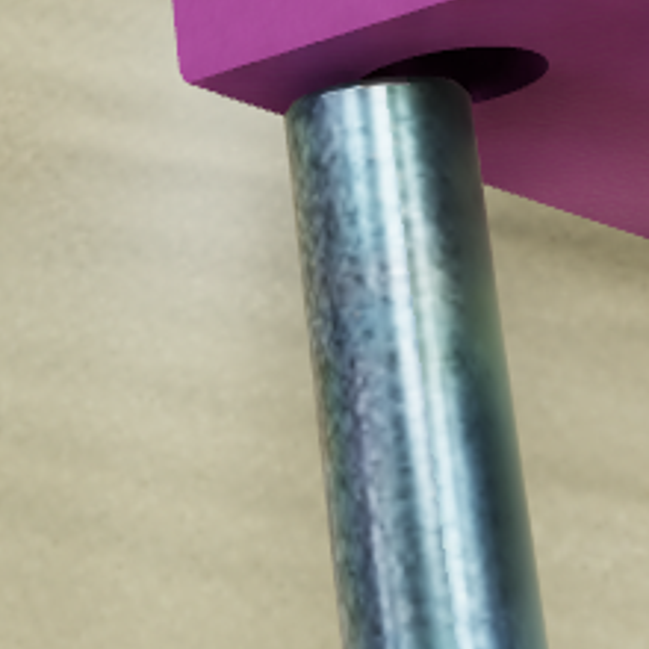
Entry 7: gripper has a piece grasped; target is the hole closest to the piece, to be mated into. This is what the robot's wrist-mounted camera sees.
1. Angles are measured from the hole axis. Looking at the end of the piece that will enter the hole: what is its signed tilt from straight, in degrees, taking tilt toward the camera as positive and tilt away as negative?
4°

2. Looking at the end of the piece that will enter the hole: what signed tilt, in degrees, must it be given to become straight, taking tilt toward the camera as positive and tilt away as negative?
-4°

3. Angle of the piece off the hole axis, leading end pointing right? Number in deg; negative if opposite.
1

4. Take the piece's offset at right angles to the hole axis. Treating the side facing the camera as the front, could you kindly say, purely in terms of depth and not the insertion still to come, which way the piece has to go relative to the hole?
Toward the back

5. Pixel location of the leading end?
(375, 97)

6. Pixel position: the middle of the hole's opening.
(449, 80)

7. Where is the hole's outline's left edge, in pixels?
(351, 94)

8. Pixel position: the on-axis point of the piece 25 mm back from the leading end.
(435, 578)

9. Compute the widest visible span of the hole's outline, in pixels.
199 px

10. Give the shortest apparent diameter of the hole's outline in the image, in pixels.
58 px

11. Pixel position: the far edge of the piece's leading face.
(380, 117)

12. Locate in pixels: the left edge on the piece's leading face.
(282, 109)

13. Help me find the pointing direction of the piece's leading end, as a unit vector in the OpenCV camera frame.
[-0.11, -0.94, 0.31]

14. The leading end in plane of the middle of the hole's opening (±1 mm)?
Yes

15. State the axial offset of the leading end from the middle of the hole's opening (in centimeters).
0.09 cm

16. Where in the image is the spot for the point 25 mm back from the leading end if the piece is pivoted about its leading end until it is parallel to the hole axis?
(444, 577)

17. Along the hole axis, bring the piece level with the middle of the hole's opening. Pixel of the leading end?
(373, 82)

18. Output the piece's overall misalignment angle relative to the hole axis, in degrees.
4°
